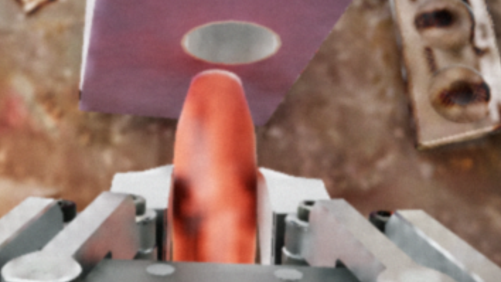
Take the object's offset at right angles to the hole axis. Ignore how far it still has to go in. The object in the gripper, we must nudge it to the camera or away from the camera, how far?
To the camera, 12.7 mm.
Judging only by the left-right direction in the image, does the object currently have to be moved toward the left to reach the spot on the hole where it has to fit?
No
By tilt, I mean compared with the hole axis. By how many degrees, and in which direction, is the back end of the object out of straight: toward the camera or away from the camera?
9°, toward the camera
